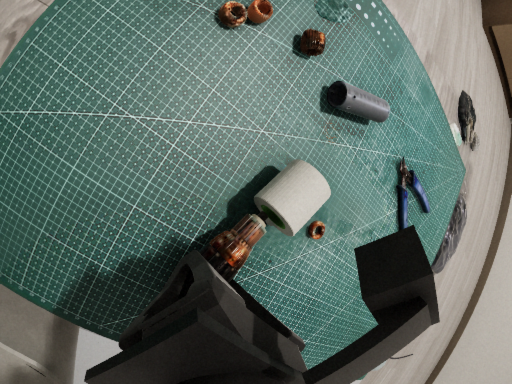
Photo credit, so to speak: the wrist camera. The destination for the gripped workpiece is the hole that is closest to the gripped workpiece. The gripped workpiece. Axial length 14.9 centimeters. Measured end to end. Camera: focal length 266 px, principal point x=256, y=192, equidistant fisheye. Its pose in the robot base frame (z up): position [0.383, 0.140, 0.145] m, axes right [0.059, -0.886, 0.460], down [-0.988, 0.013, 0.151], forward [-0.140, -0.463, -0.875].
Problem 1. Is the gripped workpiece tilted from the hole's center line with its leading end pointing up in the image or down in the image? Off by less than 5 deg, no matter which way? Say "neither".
neither
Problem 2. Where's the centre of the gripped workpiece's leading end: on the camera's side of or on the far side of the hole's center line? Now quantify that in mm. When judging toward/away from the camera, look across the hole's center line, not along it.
Unclear from this view: probably between 5 mm to the camera's side and 8 mm to the far side. A closer look or another angle would help.
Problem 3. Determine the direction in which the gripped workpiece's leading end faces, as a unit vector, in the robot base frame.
[0.68, -0.73, 0.00]
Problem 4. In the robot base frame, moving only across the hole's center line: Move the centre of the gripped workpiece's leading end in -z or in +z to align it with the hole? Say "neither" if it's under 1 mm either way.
+z
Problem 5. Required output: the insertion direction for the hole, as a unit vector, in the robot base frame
[0.66, -0.75, 0.00]
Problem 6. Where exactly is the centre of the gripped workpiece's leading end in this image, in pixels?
x=265, y=213
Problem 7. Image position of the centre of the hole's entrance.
x=273, y=217
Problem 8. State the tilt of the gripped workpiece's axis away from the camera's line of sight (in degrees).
78 deg
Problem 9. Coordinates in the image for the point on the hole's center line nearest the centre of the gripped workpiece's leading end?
x=271, y=218
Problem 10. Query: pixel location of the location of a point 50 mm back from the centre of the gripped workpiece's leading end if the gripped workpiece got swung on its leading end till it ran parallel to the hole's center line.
x=214, y=262
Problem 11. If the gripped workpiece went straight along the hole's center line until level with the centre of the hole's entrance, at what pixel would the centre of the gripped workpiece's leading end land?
x=266, y=212
